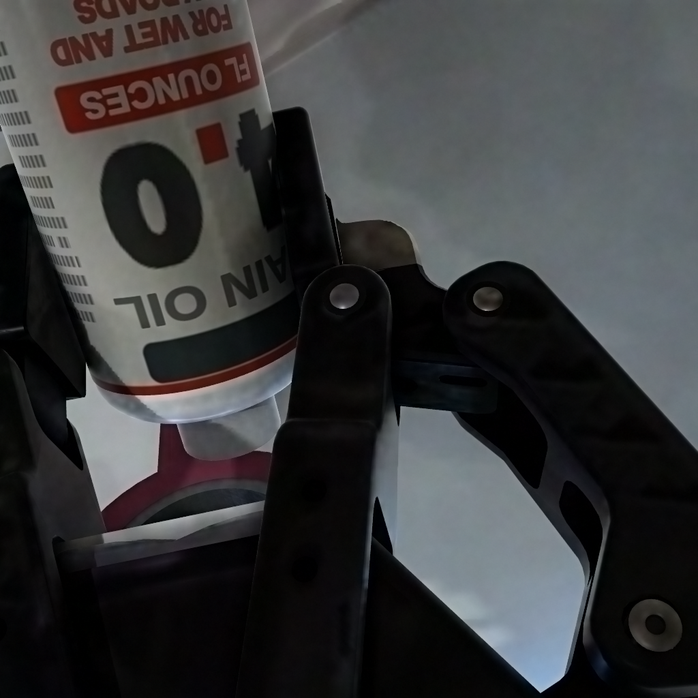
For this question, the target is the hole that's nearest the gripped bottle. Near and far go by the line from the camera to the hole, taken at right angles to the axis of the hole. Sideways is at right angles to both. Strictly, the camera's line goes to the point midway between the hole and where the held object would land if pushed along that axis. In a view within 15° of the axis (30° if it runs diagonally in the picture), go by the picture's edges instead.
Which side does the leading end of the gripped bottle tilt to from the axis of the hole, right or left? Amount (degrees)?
4° left
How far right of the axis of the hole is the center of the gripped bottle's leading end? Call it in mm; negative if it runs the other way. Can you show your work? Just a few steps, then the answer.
Leading end at (232, 433), hole at (206, 568)
Gap along the axis ≈ 28.1 mm
Pushed straight in, it lands at (265, 524)
Its miss has a component of 71.9 px right
Scale that way ≈ 4.87 px/mm
Offset = 71.9 / 4.87 = 14.8 mm
=> 14.8
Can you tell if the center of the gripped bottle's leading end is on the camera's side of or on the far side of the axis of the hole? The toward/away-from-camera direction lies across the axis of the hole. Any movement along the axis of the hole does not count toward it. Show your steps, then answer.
Leading end at (232, 433), hole at (206, 568)
Gap along the axis ≈ 28.1 mm
Pushed straight in, it lands at (265, 524)
Its miss has a component of 15.7 px away from the camera
Scale that way ≈ 3.68 px/mm
Offset = 15.7 / 3.68 = 4.3 mm
=> far side
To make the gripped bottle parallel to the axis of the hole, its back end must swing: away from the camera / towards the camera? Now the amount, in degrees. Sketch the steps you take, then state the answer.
If it were straight, the gripped bottle would be seen about 47° from end-on
It's seen about 62° from end-on
Its back end leans 62 - 47 = 15° away from the camera, so its leading end points towards the camera
=> 15° towards
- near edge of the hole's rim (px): (236, 652)
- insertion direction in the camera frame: [0.16, 0.76, 0.63]
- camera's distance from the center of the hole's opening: 17.6 cm
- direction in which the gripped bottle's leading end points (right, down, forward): [0.19, 0.89, 0.40]
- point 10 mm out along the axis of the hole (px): (192, 539)
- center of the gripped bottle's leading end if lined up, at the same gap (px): (164, 479)
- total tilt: 15°
